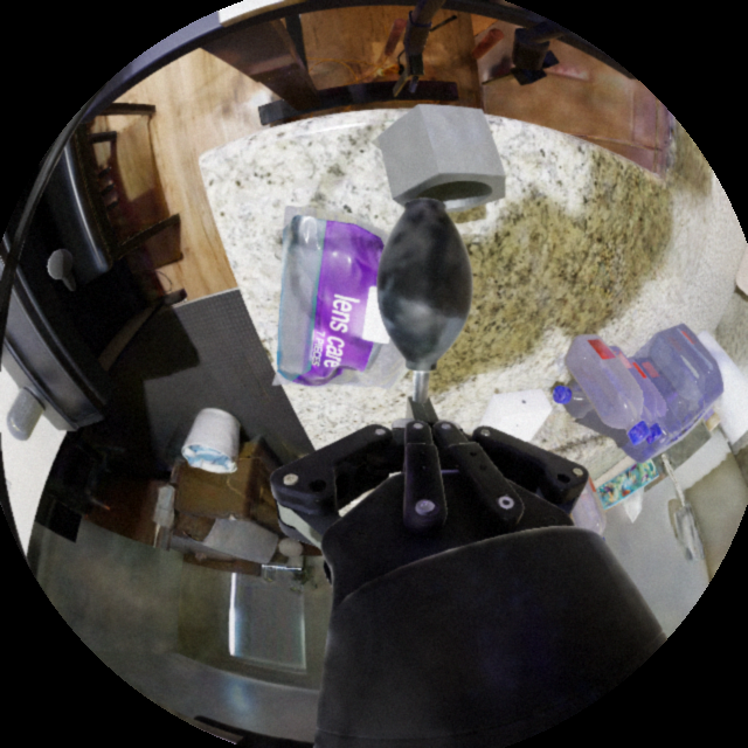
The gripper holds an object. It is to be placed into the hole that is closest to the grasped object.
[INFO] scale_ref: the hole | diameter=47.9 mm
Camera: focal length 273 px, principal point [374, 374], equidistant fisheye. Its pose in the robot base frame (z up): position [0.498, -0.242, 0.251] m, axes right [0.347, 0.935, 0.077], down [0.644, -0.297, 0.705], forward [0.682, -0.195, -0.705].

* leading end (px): [425, 205]
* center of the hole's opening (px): [453, 196]
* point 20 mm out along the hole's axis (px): [460, 227]
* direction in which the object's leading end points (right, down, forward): [0.01, -0.97, -0.23]
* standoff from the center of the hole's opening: 5.1 mm
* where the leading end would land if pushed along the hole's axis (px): [423, 197]

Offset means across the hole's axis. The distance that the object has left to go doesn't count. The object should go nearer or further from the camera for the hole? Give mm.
Further, 6.9 mm.

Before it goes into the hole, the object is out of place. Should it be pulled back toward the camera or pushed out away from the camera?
Pushed out

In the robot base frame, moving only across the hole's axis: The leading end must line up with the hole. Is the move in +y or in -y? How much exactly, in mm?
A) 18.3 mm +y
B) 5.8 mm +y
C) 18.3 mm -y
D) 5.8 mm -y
A

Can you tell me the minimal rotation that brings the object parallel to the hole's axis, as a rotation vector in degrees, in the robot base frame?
[-5, 2, 9]

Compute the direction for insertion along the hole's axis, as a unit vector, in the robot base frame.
[-0.84, 0.17, -0.51]

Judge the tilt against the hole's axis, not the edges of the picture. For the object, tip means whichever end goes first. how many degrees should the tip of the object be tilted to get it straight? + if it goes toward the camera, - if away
+4°

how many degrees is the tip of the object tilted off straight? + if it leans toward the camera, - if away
-4°

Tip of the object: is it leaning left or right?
Right.

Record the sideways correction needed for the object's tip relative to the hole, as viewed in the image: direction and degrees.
Left, 10°

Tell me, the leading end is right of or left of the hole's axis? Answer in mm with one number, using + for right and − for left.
-17.5

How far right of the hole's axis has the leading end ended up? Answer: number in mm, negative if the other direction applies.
-17.5
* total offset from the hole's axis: 18.9 mm
